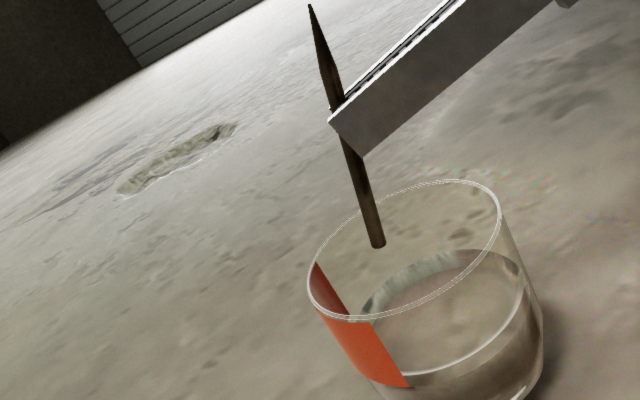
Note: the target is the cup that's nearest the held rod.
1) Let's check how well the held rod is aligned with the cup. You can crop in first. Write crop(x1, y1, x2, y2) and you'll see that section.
crop(220, 40, 580, 400)
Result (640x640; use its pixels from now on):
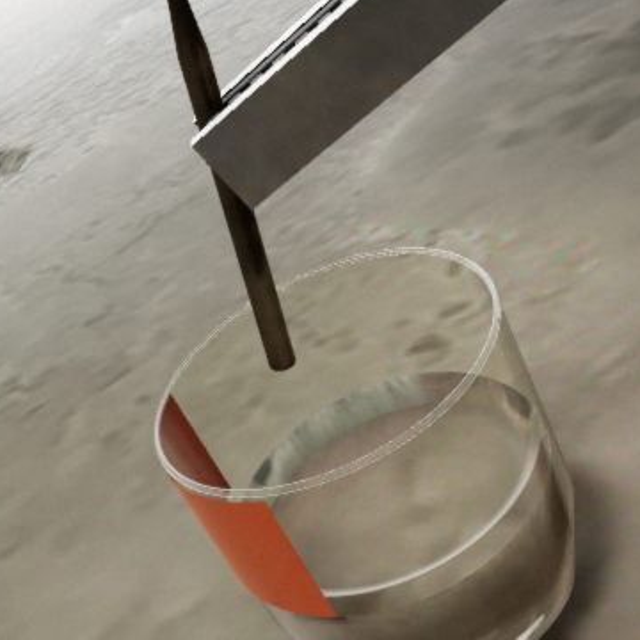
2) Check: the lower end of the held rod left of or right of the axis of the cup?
Left
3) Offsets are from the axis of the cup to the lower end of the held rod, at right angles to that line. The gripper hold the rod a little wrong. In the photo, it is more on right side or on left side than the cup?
Left side
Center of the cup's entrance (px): [314, 356]
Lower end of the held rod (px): [283, 364]
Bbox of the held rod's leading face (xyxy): [270, 357, 296, 372]
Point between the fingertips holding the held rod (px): [226, 156]
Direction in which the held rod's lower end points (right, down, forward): [0.29, 0.88, 0.39]
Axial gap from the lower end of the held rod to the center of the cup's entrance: 1.4 mm
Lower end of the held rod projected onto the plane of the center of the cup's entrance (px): [286, 371]
